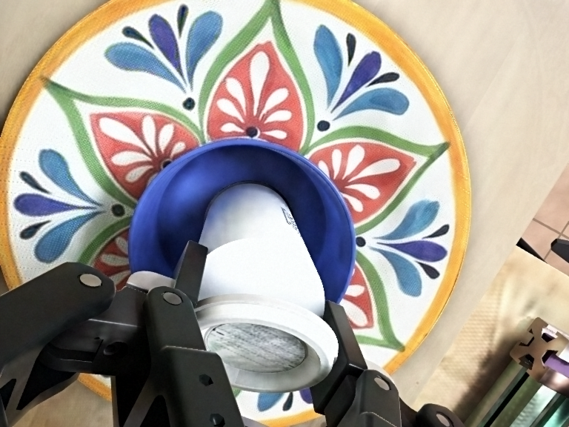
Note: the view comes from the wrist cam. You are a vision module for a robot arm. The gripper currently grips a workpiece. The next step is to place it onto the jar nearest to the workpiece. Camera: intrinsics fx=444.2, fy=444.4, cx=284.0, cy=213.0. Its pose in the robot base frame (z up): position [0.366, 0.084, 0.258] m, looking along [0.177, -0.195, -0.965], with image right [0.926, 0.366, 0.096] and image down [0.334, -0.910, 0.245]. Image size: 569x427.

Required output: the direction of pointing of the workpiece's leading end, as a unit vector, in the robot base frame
[-0.01, 0.54, -0.84]
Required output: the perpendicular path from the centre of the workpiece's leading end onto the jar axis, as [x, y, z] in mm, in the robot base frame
[-1.5, 3.4, 0.0]
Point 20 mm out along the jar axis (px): [256, 336]
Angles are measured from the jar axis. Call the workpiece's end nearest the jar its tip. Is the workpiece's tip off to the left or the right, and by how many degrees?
The right, 12°
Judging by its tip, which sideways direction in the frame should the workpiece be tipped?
Left
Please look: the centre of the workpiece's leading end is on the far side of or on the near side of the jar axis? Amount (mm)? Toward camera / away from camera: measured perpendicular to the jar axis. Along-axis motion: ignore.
3.7 mm to the far side
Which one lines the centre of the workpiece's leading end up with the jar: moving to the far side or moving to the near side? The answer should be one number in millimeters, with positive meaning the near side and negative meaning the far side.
+3.7
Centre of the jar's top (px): [254, 306]
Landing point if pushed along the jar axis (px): [255, 316]
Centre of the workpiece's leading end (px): [256, 341]
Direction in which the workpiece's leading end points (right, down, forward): [0.11, -0.70, 0.71]
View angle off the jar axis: 26 degrees
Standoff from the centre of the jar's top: 16.6 mm
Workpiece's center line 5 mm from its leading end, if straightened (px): [257, 350]
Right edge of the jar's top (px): [325, 300]
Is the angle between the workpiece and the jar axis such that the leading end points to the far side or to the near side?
Near side
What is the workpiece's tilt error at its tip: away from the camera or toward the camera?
The tip is off by 30° toward the camera.
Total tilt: 32 degrees
